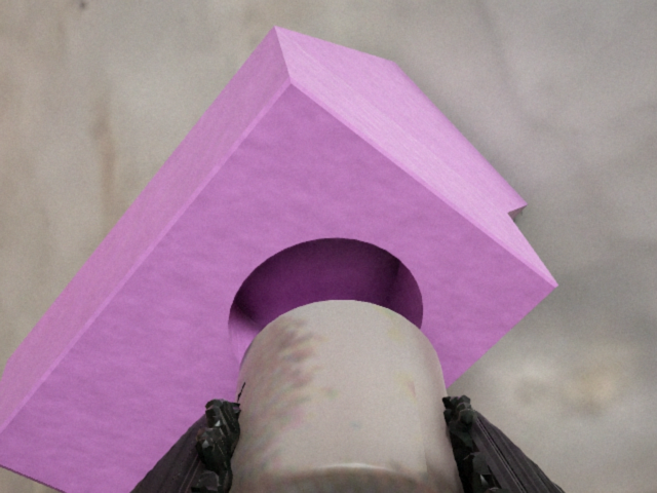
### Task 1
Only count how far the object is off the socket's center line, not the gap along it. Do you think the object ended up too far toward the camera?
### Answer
Yes
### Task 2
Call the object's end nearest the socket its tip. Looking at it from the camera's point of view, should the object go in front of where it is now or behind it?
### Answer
behind
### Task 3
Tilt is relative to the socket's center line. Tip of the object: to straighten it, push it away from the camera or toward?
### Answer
Toward
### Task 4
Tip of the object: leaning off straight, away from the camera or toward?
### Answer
Away
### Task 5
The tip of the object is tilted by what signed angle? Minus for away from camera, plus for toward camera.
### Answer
-2°
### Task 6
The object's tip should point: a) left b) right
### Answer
a
